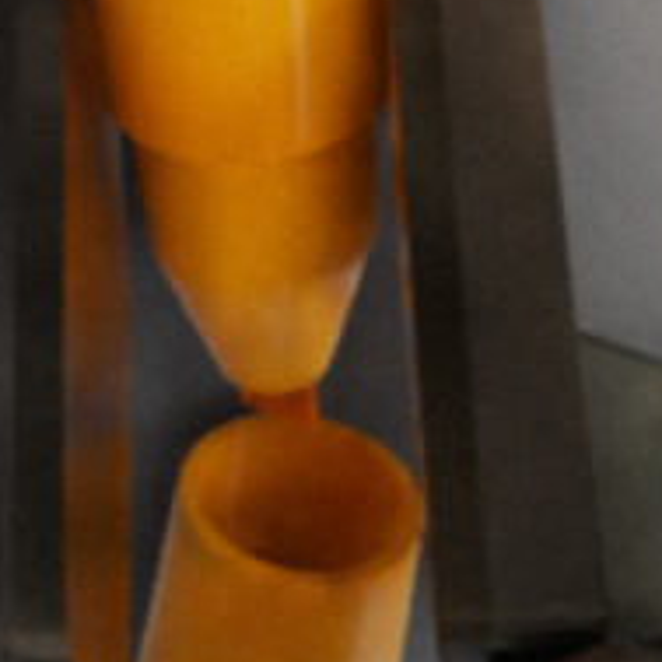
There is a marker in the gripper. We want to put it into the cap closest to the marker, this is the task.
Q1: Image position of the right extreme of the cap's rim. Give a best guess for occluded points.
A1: (406, 516)
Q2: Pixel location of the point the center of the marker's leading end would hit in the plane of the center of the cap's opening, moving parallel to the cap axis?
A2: (277, 486)
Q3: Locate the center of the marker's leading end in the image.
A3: (289, 419)
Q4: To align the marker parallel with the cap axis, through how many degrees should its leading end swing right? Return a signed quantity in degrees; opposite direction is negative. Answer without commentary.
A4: -11
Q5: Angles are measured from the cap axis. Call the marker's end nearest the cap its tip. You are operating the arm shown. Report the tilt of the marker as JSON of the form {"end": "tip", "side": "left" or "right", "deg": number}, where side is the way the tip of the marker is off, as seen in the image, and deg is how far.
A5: {"end": "tip", "side": "right", "deg": 11}
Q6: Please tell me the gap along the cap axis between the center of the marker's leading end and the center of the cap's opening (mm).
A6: 5.8 mm
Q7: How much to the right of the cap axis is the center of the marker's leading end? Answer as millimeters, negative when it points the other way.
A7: -1.6
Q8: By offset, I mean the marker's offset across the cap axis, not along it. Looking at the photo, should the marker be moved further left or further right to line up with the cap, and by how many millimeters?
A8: Further right, 1.6 mm
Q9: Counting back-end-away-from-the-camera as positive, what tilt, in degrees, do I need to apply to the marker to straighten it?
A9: 3 degrees
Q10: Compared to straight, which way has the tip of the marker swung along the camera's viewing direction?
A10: Away from the camera
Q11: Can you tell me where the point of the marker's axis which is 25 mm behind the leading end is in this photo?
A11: (259, 95)
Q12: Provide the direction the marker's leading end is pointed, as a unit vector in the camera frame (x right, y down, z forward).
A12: [0.11, 0.84, 0.54]
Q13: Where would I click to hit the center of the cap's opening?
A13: (301, 494)
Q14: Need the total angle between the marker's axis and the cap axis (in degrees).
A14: 12 deg
